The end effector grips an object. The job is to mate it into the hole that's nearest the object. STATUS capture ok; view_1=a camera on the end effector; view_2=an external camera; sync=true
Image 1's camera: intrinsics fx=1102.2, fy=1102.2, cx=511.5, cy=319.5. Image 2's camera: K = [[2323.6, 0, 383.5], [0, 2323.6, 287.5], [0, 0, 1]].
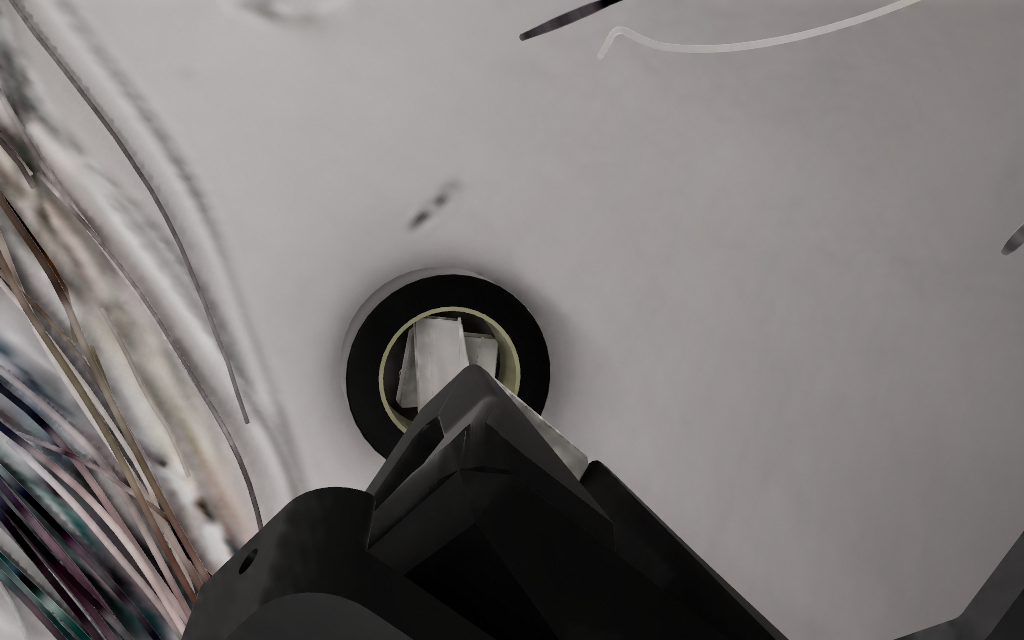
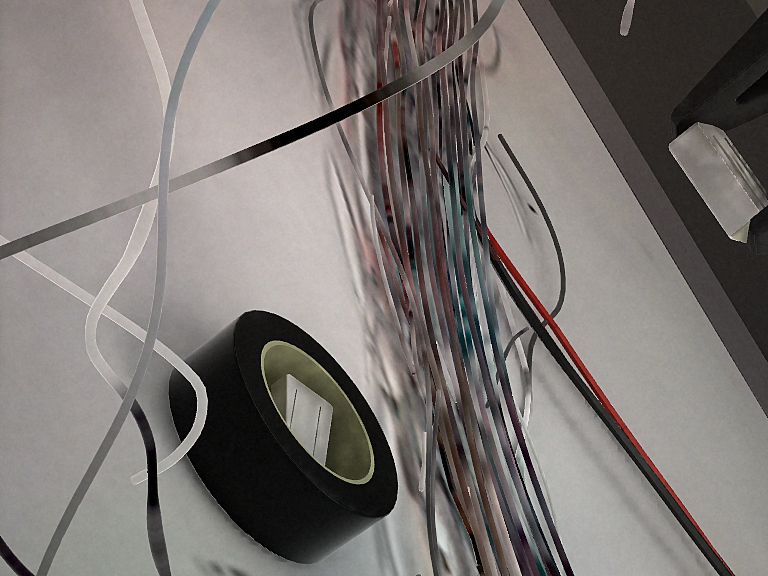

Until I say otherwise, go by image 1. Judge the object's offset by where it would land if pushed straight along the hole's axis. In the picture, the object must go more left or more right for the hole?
More right
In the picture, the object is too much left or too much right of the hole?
Too much left
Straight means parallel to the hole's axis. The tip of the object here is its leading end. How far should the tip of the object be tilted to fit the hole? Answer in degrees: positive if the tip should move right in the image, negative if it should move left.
+2°
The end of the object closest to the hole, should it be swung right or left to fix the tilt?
It should be swung right.
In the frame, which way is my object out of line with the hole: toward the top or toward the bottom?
top
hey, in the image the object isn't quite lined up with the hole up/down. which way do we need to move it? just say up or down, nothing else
down
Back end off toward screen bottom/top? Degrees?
Toward screen bottom, 3°
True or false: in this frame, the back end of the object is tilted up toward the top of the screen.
False
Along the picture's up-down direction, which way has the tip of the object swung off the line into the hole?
Upward
